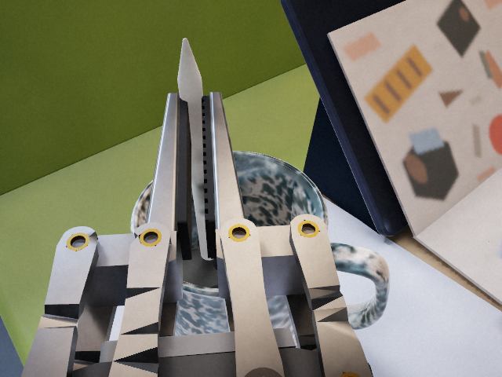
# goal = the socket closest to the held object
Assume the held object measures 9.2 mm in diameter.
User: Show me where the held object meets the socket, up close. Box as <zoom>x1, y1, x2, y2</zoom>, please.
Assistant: <zoom>150, 210, 250, 310</zoom>
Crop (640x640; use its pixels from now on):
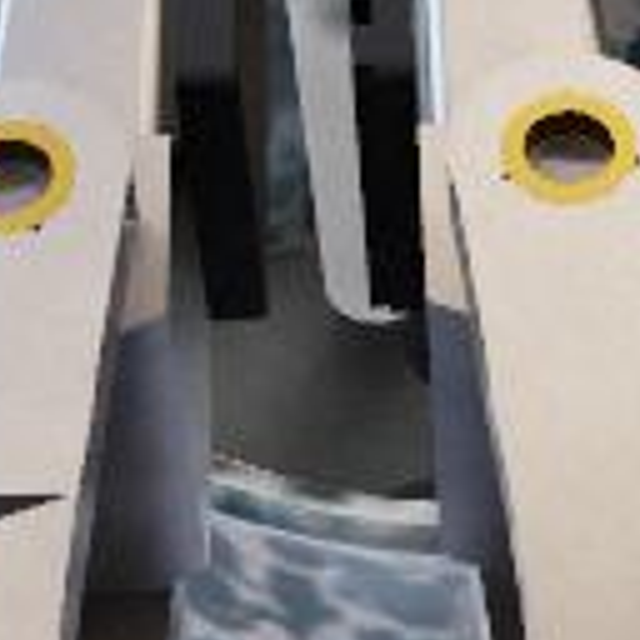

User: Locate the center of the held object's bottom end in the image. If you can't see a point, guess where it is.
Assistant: [379, 291]

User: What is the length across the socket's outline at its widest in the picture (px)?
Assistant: 158 px

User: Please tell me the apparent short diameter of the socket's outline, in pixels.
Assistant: 125 px

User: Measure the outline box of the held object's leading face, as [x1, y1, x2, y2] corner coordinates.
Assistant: [331, 252, 427, 331]

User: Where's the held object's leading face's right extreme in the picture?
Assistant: [428, 286]

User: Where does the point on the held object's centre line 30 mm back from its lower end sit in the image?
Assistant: [354, 70]

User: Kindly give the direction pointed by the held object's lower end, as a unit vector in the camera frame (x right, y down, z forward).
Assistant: [0.00, 0.69, 0.73]

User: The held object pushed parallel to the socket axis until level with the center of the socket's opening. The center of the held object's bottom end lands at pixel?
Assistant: [381, 306]

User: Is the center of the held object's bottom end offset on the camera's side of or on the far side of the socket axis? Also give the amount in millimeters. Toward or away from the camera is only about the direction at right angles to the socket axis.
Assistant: far side, 4.4 mm

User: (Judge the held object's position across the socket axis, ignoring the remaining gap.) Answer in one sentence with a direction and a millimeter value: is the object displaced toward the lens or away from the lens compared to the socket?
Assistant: It is displaced 4.4 mm away from the lens.

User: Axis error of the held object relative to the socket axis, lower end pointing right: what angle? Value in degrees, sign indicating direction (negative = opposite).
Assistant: 0

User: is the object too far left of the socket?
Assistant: yes

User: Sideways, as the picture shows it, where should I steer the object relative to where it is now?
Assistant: Further right

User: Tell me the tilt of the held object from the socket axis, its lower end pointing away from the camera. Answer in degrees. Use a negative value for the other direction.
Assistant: 4
